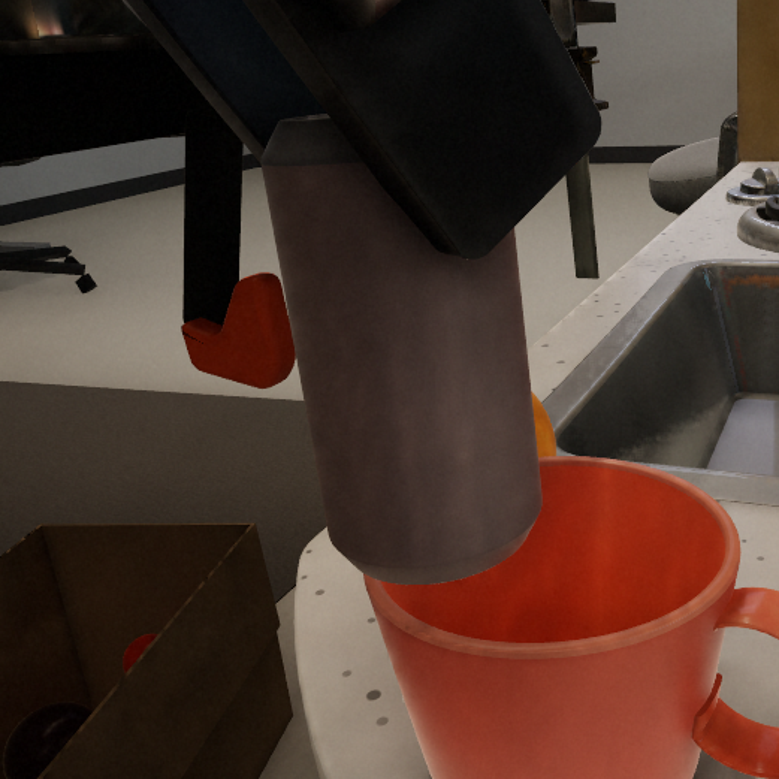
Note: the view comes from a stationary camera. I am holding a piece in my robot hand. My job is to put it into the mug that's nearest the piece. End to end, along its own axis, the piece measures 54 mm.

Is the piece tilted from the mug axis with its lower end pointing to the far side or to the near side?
Near side
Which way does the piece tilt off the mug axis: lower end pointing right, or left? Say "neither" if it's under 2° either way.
neither
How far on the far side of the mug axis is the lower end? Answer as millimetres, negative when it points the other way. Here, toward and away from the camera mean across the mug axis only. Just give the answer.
-18.7
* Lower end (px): (440, 537)
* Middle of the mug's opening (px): (551, 537)
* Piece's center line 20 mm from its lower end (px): (420, 394)
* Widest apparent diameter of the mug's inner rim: 348 px
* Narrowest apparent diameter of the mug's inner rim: 182 px
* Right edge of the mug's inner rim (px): (719, 517)
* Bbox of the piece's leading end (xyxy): [344, 494, 534, 589]
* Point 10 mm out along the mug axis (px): (547, 479)
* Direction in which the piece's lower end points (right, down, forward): [0.08, 0.95, 0.29]
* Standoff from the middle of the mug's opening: 12.8 mm
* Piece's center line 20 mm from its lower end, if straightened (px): (423, 395)
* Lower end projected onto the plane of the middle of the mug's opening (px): (450, 621)
